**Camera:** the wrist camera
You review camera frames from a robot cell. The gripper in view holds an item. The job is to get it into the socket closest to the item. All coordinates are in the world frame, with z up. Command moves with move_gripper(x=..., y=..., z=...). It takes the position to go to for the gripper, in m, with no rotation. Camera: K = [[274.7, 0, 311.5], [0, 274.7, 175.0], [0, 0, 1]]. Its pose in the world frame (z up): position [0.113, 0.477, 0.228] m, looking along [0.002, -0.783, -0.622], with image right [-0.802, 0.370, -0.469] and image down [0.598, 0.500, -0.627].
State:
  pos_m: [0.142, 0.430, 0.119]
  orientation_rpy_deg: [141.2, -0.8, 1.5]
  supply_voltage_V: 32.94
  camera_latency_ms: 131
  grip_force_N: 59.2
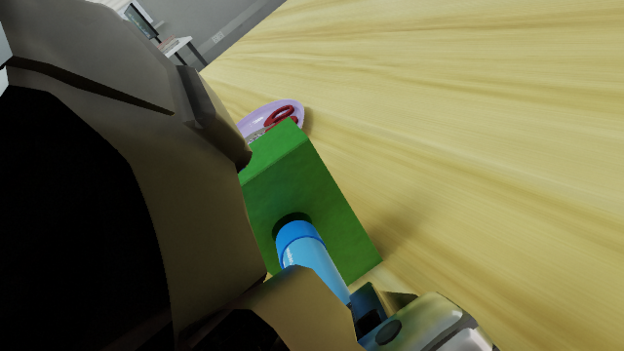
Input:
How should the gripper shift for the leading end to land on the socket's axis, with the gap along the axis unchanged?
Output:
move_gripper(x=0.142, y=0.430, z=0.116)
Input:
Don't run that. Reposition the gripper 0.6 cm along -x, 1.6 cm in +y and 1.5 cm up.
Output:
move_gripper(x=0.136, y=0.446, z=0.134)
